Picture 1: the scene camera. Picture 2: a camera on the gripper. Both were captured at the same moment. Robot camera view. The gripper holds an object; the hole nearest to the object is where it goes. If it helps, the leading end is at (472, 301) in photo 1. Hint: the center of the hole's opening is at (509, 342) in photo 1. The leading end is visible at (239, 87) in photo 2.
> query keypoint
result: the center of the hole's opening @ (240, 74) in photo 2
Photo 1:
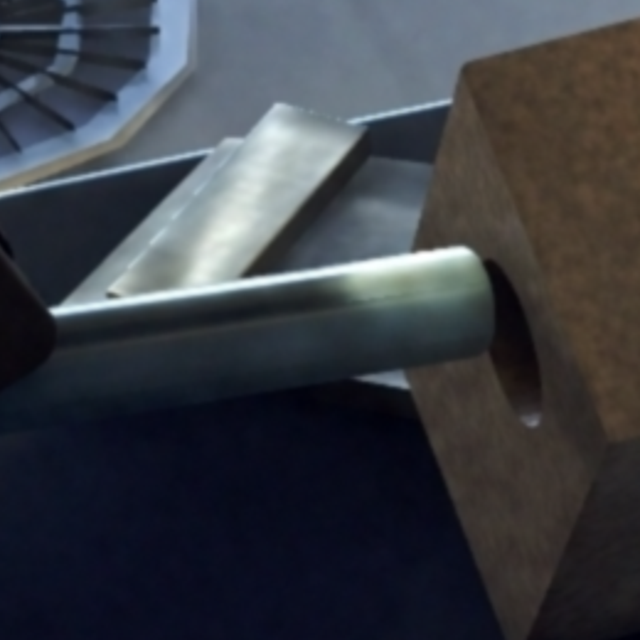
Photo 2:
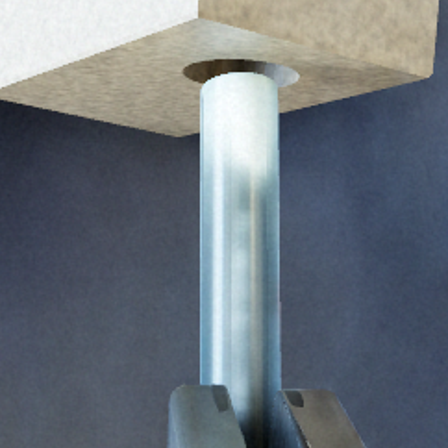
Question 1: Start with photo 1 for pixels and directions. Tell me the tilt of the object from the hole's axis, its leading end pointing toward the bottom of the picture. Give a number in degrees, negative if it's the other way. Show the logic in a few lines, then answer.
Leading end at (472, 301)
30 mm back along its center line: (157, 350)
If it were straight, that would be at (150, 391)
The difference has a component of 36.6 px toward the top of the picture
At about 11.6 px/mm, that's 36.6 / 11.6 = 3.2 mm
Its back end leans asin(3.2 / 30) = 6° that way, so its leading end points toward the bottom of the picture
So: 6
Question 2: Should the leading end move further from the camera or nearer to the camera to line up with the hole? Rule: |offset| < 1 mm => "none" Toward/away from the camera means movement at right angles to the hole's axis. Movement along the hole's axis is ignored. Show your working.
Photo 1: leading end at (472, 301), hole at (509, 342)
Photo 2: leading end at (239, 87), hole at (240, 74)
Let g be the gap along the axis, d the offset away from photo 1's camera, and s the offset downward in photo 1
s ≈ -4.5 mm
In photo 1 it looks 2.1 mm out along the axis: 0.96 g + 0.26 d = 2.1
In photo 2 it looks 0.0 mm across the axis (right is positive): -0.85 d + 0.53 s = 0.0
Solving: g = 2.9 mm, d = -2.8 mm
So: Further
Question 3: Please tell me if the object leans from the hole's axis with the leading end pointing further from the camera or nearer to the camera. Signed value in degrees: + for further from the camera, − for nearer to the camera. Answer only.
10
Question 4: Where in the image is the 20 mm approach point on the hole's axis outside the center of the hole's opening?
(299, 402)
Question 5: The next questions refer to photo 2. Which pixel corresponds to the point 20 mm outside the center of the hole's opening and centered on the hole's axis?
(227, 222)
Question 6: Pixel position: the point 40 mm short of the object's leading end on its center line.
(240, 384)
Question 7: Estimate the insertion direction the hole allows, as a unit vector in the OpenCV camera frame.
[0.09, -1.00, 0.00]
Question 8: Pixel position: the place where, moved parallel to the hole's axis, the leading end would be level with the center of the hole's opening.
(241, 64)
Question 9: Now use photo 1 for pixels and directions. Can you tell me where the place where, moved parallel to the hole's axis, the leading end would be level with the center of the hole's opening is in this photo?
(503, 292)
